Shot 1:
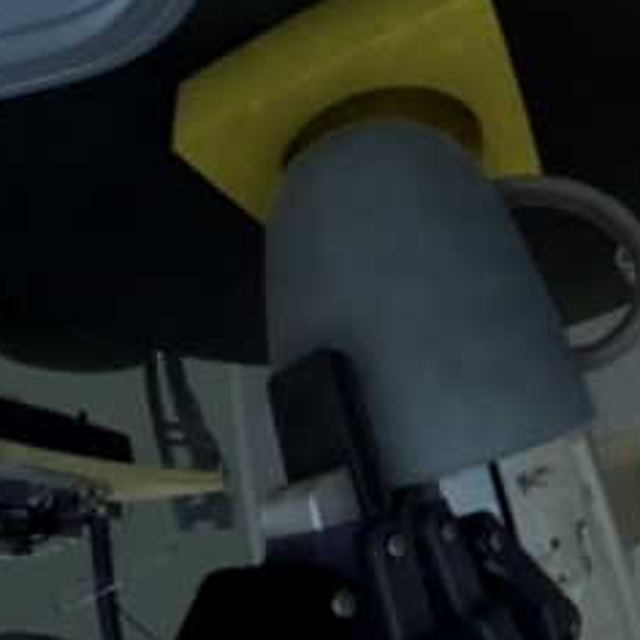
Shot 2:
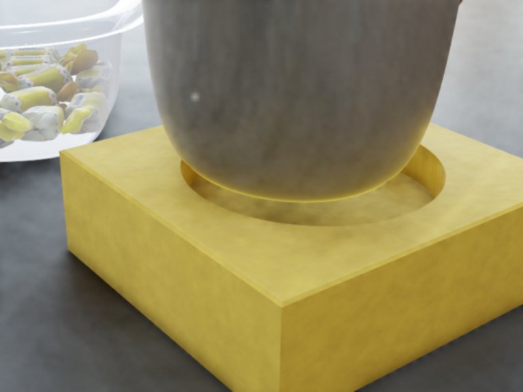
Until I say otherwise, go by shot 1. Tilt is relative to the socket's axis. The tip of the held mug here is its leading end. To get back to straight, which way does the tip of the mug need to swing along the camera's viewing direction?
Away from the camera
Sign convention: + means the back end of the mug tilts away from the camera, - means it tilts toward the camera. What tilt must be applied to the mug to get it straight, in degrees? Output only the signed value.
-3
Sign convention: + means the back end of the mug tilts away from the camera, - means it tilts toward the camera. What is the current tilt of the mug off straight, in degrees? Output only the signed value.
+3
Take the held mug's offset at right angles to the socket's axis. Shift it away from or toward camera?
Away
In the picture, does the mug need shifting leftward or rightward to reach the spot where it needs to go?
It needs shifting rightward.
